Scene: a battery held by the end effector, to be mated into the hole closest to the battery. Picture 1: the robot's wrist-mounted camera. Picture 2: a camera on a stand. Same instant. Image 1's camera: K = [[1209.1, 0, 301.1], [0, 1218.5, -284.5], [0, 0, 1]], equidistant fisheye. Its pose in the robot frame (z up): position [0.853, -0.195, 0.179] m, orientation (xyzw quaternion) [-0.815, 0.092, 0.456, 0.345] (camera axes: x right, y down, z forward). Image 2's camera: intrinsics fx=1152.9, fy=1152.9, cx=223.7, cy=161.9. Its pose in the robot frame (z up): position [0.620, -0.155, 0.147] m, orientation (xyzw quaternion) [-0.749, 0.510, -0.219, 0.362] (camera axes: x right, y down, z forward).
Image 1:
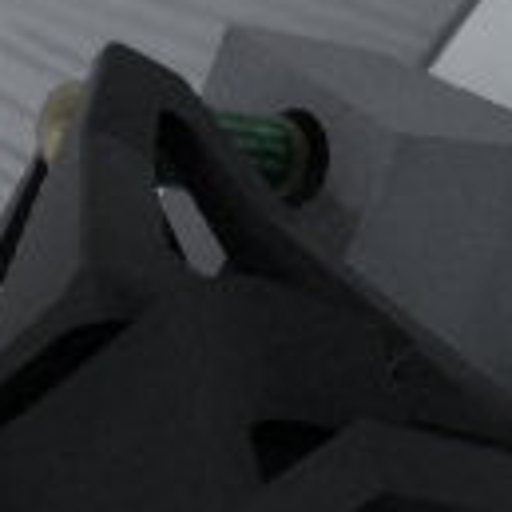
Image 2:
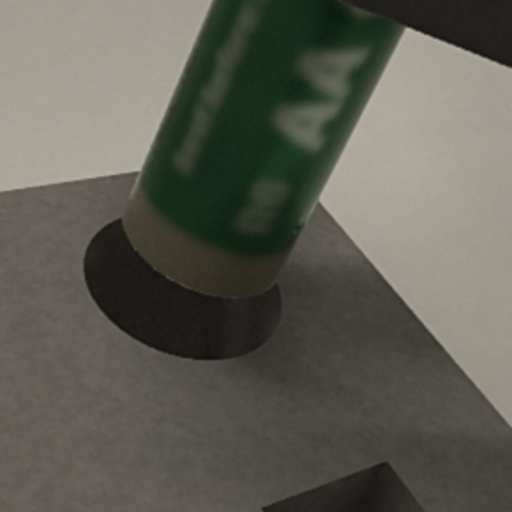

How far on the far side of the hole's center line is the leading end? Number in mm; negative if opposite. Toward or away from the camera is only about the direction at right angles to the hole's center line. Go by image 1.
0

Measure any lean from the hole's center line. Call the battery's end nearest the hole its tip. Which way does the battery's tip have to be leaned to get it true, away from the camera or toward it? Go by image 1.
Toward

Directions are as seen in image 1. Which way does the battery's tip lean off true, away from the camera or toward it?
Away
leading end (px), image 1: (277, 157)
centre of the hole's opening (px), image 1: (292, 158)
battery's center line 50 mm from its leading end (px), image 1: (62, 127)
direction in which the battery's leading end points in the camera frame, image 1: [0.59, 0.35, 0.73]
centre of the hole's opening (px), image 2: (184, 281)
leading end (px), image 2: (198, 250)
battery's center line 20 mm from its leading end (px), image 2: (293, 45)
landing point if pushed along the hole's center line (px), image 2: (186, 281)
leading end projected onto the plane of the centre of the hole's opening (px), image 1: (292, 159)
